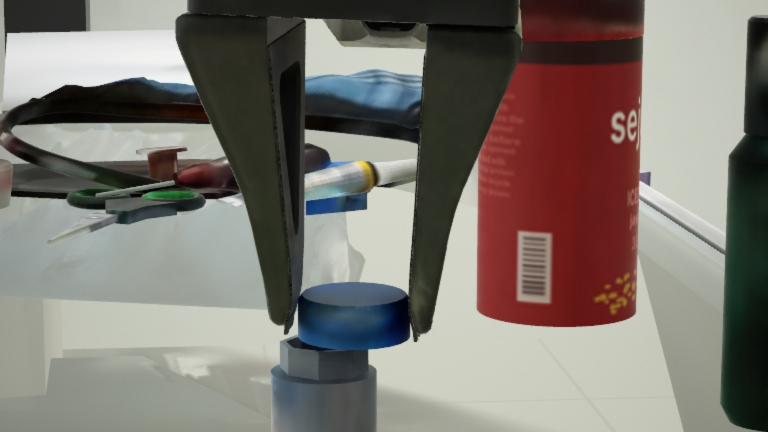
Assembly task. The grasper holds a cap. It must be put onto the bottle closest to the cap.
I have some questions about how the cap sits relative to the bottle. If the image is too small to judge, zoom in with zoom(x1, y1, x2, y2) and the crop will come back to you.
zoom(210, 162, 480, 432)
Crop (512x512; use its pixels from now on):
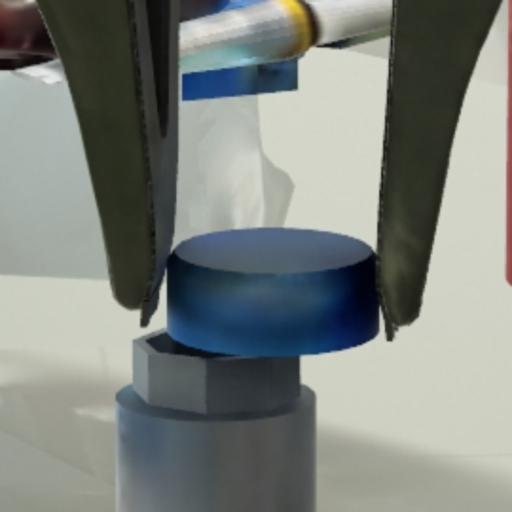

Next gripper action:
Shift the cap 7 mm to the left and 7 mm further from the camera. Then slide it straight on.

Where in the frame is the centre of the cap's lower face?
(273, 328)

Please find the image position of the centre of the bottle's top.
(215, 340)

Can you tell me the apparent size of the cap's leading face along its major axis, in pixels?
213

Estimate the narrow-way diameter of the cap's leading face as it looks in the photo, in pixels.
54

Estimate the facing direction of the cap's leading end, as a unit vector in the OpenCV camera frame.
[-0.01, 0.98, 0.19]

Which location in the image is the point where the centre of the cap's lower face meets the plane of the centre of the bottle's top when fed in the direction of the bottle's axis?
(273, 353)

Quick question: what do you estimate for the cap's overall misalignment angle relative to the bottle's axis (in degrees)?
1
